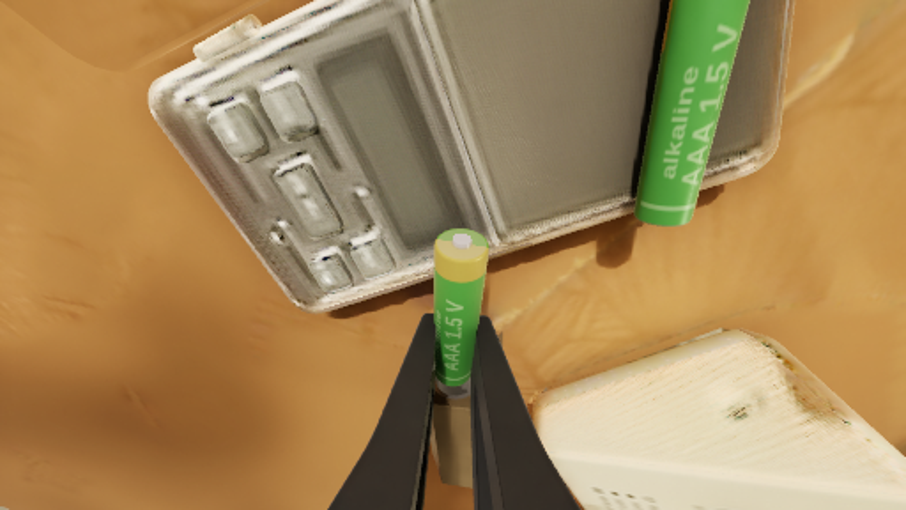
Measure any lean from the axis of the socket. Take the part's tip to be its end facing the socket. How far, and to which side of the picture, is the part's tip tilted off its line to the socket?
5° to the left
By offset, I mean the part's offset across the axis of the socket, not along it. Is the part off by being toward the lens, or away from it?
Toward the lens, 3.5 mm.
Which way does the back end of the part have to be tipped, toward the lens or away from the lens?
Away from the lens
